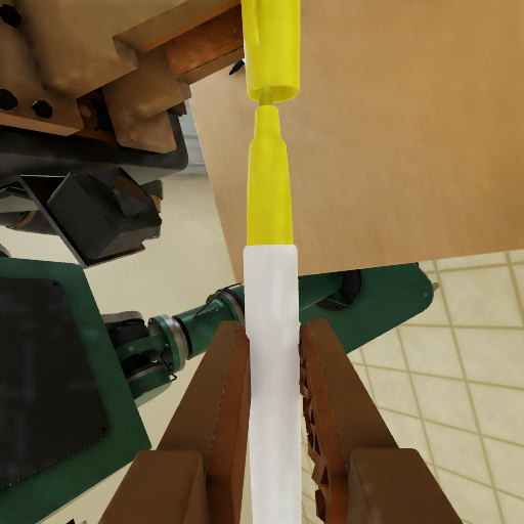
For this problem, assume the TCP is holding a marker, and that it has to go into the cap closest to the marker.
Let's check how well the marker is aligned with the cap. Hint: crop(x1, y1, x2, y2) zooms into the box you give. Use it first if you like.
crop(110, 0, 330, 220)
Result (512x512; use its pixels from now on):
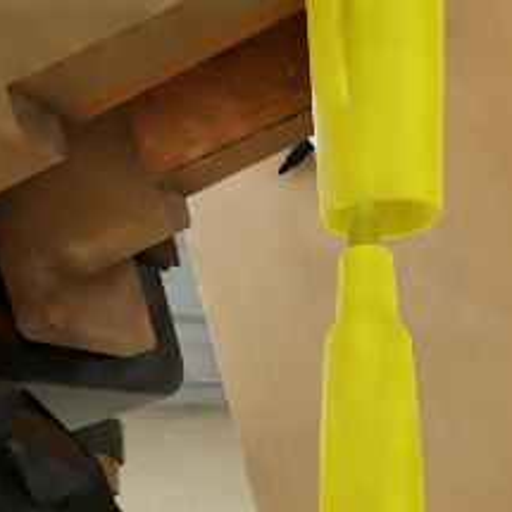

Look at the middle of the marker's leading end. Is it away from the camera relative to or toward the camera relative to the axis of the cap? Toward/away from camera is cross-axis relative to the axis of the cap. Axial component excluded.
Toward
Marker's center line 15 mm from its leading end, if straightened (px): [369, 363]
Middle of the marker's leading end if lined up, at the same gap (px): [380, 227]
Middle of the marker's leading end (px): [364, 196]
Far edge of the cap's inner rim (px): [380, 236]
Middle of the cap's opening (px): [380, 219]
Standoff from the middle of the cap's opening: 1 mm

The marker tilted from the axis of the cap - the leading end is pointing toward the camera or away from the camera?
Away
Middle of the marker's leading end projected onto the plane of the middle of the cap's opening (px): [363, 188]
